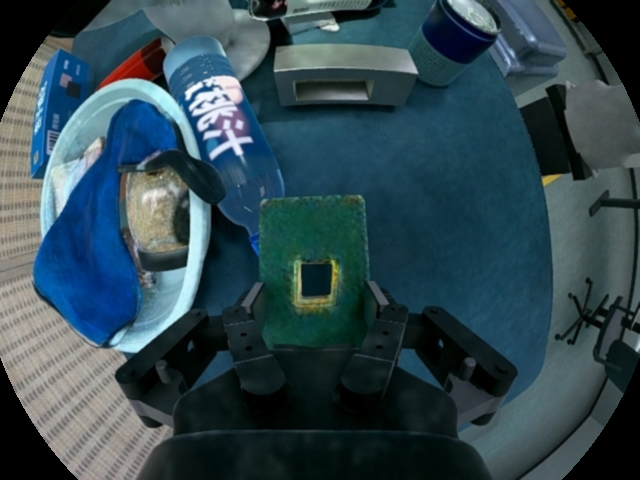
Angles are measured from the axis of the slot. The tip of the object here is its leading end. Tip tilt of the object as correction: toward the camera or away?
As correction, the tip should be tilted 4.7° away from the camera.
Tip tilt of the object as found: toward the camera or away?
As found, the tip is tilted 4.7° toward the camera.
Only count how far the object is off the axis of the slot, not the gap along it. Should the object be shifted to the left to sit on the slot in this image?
No
